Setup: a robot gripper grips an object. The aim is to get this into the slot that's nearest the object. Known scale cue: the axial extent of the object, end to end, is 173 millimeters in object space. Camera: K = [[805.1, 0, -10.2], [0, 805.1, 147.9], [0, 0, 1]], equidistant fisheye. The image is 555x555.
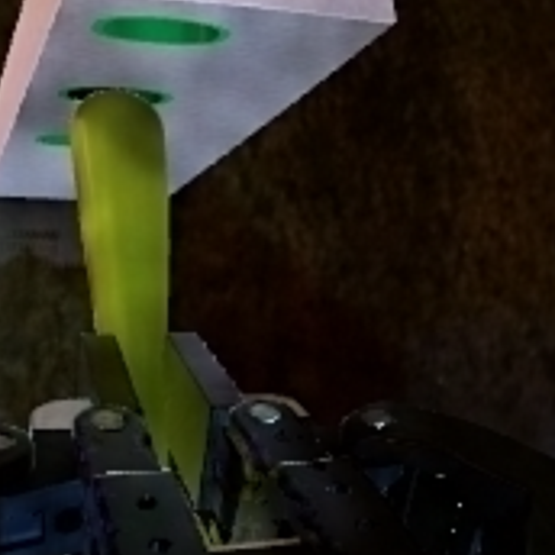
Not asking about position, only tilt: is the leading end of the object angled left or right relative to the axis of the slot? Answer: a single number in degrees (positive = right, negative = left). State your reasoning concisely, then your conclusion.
Leading end at [114, 91]
50 mm back along its center line: [128, 294]
If it were straight, that would be at [117, 298]
The difference has a component of 10.8 px right
At about 4.44 px/mm, that's 10.8 / 4.44 = 2.4 mm
Its back end leans asin(2.4 / 50) = 3° that way, so its leading end points left
Final answer: -3
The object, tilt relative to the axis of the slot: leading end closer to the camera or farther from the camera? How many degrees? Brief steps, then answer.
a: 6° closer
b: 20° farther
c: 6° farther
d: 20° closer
If it were straight, the object would be seen about 70° from end-on
It's seen about 64° from end-on
Its back end leans 70 - 64 = 6° closer to the camera, so its leading end points farther from the camera
Final answer: c
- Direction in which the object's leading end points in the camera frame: [-0.01, -0.92, 0.39]
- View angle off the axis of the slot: 70°
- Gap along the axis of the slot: 1.1 mm
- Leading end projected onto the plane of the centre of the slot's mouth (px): [114, 87]
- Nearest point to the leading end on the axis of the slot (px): [116, 100]
